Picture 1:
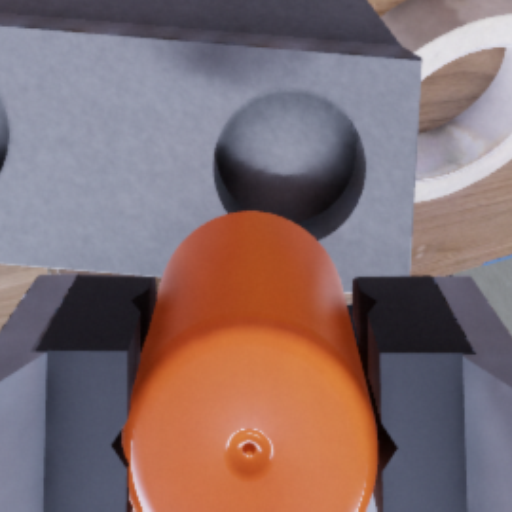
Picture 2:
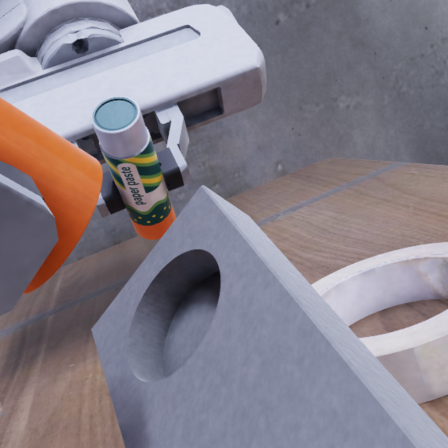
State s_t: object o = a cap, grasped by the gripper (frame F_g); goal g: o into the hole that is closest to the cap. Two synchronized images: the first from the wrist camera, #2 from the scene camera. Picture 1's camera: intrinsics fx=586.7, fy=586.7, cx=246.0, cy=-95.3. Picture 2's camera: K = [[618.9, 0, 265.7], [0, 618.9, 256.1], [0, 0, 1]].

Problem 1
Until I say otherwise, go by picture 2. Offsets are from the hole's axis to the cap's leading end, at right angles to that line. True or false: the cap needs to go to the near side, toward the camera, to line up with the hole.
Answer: False
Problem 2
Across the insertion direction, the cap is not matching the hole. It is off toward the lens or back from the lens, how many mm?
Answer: Toward the lens, 10 mm.
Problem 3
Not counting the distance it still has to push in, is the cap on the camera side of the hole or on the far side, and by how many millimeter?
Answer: On the camera side, 10 mm.
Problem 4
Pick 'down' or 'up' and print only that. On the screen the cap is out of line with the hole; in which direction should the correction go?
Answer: down
